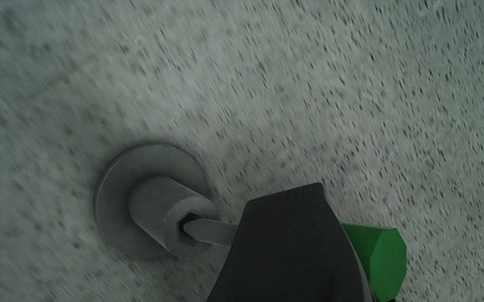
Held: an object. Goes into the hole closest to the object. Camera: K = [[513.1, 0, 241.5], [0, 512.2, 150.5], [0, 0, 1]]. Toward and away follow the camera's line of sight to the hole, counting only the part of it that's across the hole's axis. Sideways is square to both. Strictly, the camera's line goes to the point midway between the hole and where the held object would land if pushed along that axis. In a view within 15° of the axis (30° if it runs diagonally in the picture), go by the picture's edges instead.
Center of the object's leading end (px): (186, 226)
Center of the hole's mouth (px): (192, 227)
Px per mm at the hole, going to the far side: 2.5
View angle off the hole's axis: 32.1°
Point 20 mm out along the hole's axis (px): (221, 247)
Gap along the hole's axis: 6 mm
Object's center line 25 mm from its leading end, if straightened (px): (224, 253)
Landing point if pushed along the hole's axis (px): (178, 221)

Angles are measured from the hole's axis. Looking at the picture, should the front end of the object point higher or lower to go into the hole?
higher

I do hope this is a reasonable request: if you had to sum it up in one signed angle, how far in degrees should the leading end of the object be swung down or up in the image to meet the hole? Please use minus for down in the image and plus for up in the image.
+14.9°

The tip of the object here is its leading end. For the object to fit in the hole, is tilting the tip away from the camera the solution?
Yes

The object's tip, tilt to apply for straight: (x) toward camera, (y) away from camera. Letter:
y

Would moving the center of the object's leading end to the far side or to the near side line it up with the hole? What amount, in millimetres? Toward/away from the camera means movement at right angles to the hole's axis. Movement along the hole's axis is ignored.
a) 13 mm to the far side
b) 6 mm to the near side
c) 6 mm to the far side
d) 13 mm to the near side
c

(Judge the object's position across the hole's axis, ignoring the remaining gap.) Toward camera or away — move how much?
6 mm away from the camera.
